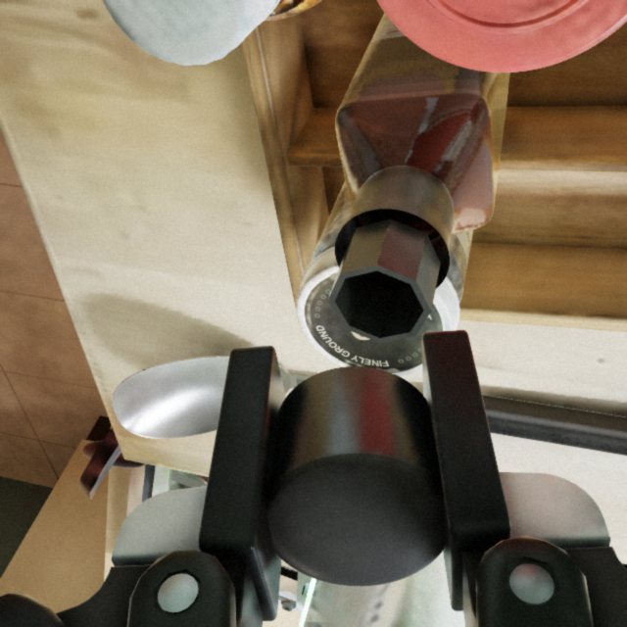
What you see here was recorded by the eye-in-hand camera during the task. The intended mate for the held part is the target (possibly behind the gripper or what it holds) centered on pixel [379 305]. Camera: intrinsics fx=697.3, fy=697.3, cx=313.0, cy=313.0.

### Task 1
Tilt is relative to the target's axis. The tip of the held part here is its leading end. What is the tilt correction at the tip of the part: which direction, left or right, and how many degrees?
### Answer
Right, 10°
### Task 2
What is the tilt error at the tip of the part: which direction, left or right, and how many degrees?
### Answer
Left, 10°
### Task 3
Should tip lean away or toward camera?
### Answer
toward
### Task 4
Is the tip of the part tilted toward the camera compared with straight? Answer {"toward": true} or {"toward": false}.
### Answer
{"toward": false}
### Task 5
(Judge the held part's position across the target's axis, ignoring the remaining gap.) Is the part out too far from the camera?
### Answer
No
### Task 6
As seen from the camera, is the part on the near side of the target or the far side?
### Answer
near
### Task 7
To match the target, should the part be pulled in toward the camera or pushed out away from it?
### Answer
Pushed out
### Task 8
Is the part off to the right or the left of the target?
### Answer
It's off to the right.
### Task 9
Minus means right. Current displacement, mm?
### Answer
-1.7 mm
